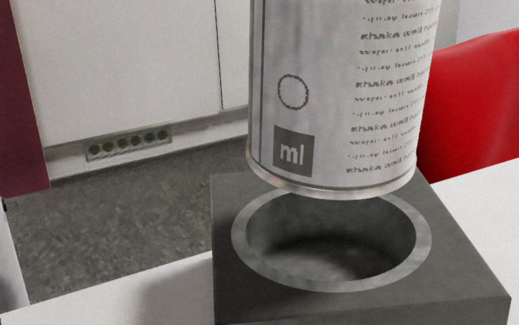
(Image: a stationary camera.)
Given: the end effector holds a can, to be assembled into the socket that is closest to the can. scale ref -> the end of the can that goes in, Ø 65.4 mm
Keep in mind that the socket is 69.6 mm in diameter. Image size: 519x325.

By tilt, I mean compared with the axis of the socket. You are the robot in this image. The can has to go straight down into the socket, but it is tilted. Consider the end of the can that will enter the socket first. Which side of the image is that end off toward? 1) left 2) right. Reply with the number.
1
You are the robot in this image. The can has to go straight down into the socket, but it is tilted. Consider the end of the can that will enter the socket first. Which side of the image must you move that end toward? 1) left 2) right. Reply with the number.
2
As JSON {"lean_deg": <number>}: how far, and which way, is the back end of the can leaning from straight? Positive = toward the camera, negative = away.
{"lean_deg": 2}
